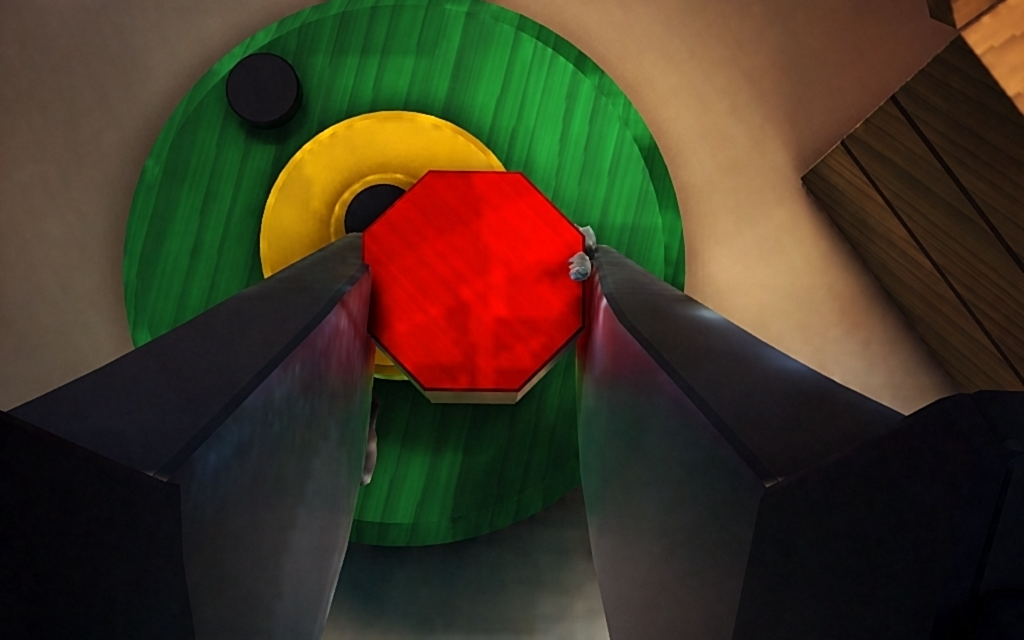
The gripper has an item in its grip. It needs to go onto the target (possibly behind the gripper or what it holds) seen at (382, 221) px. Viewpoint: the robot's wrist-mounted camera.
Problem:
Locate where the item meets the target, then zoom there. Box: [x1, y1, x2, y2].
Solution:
[300, 120, 690, 510]
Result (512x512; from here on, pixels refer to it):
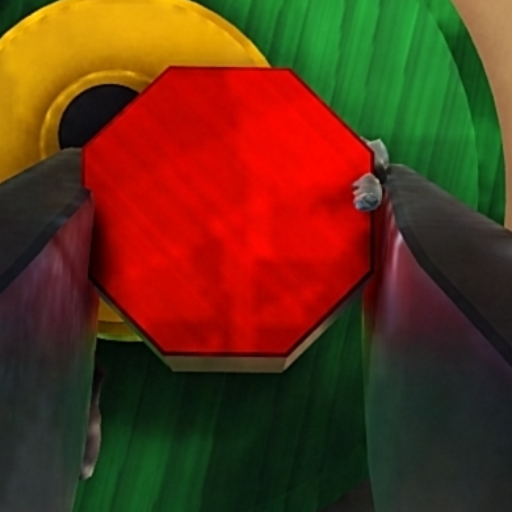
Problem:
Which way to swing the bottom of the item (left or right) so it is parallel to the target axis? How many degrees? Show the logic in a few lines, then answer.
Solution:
Bottom at (229, 242)
10 mm back along its center line: (228, 220)
If it were straight, that would be at (225, 226)
The difference has a component of 2.3 px right
At about 14.14 px/mm, that's 2.3 / 14.14 = 0.2 mm
Its back end leans asin(0.2 / 10) = 1° that way, so its bottom points left
=> 1° right
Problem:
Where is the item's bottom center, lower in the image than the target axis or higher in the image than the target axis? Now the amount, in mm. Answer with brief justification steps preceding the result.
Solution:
Bottom at (229, 242), target at (108, 133)
Gap along the axis ≈ 0.6 mm
Pushed straight on, it lands at (229, 243)
Its miss has a component of 110.1 px down in the image
Scale that way ≈ 12.75 px/mm
Offset = 110.1 / 12.75 = 8.6 mm
=> 8.6 mm lower
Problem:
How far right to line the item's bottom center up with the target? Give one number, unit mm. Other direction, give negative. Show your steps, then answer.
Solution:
Bottom at (229, 242), target at (108, 133)
Gap along the axis ≈ 0.6 mm
Pushed straight on, it lands at (229, 243)
Its miss has a component of 121.5 px right
Scale that way ≈ 12.88 px/mm
Offset = 121.5 / 12.88 = 9.4 mm
=> -9.4
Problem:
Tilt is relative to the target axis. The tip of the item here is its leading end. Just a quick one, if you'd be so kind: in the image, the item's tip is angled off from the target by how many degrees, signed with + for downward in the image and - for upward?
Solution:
+2°
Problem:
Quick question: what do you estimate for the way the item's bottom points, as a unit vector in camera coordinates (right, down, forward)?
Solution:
[-0.02, 0.14, 0.99]
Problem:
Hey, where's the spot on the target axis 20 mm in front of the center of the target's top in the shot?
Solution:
(78, 76)
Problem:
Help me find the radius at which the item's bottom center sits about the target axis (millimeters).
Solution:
12.8
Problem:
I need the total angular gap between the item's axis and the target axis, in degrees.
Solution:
2
